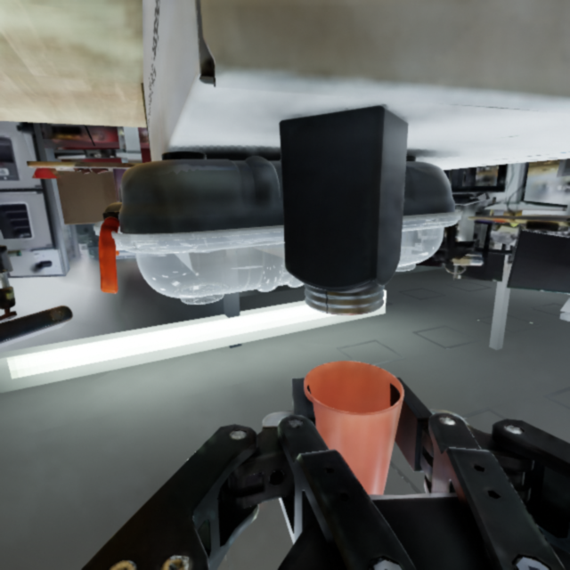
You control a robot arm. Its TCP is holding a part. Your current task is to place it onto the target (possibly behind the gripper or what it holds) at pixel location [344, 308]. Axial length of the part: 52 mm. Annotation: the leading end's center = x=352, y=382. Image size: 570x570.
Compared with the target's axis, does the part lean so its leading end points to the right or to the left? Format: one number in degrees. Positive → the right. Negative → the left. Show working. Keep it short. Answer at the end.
Leading end at x=352, y=382
30 mm back along its center line: x=350, y=445
If it were straight, that would be at x=351, y=445
The difference has a component of 1.1 px to the left
At about 2.36 px/mm, that's 1.1 / 2.36 = 0.5 mm
Its tail end leans asin(0.5 / 30) = 1° that way, so its leading end points to the right
Answer: 1
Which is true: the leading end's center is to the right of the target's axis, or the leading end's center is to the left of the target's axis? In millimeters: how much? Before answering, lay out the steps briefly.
Leading end at x=352, y=382, target at x=344, y=308
Gap along the axis ≈ 31.2 mm
Pushed straight on, it lands at x=354, y=310
Its miss has a component of 10.3 px to the right
Scale that way ≈ 2.59 px/mm
Offset = 10.3 / 2.59 = 4.0 mm
Answer: Right, 4.0 mm
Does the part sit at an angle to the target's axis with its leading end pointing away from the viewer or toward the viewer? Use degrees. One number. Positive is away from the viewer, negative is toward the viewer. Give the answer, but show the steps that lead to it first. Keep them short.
Leading end at x=352, y=382
30 mm back along its center line: x=350, y=445
If it were straight, that would be at x=351, y=445
The difference has a component of 0.2 px away from the viewer
At about 1.58 px/mm, that's 0.2 / 1.58 = 0.1 mm
Its tail end leans asin(0.1 / 30) = 0° that way
Answer: 0
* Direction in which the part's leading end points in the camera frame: [-0.01, -0.97, -0.25]
